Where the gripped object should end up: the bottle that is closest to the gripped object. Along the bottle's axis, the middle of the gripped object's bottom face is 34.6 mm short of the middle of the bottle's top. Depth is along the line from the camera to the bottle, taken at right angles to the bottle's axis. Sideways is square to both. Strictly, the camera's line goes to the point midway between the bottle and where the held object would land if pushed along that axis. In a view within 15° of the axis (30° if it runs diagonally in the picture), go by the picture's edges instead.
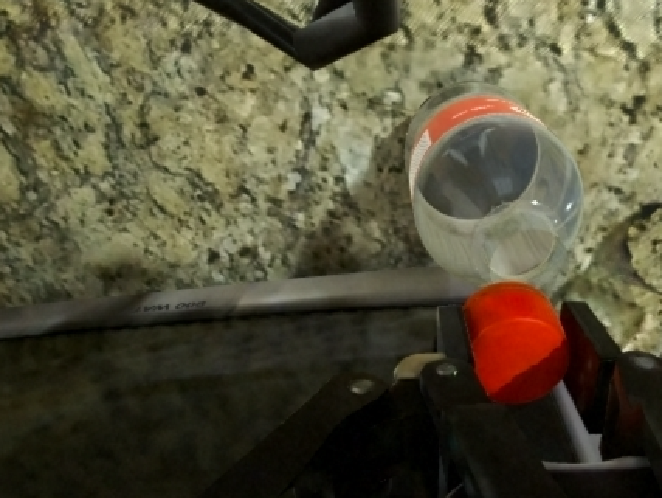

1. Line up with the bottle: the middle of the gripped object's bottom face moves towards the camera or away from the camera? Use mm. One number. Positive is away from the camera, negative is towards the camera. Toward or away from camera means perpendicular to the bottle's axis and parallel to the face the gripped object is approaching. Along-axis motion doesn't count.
-6.2
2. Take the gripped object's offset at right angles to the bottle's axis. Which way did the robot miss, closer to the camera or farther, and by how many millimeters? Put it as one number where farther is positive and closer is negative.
+6.2 mm
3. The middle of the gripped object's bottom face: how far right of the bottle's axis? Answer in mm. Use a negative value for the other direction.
-13.7
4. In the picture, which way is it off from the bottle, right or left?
left
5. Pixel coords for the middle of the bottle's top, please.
(520, 248)
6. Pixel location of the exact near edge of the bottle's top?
(502, 205)
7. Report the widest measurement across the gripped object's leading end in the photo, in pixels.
101 px
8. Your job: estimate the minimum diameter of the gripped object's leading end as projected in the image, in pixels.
85 px
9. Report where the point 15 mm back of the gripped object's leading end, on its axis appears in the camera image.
(514, 354)
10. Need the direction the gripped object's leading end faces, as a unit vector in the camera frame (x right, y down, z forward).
[-0.04, -0.52, 0.86]
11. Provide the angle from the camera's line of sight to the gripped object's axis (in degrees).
32 degrees
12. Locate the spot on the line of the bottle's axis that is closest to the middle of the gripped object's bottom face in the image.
(542, 291)
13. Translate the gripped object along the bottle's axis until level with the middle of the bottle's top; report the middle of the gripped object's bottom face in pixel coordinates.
(489, 280)
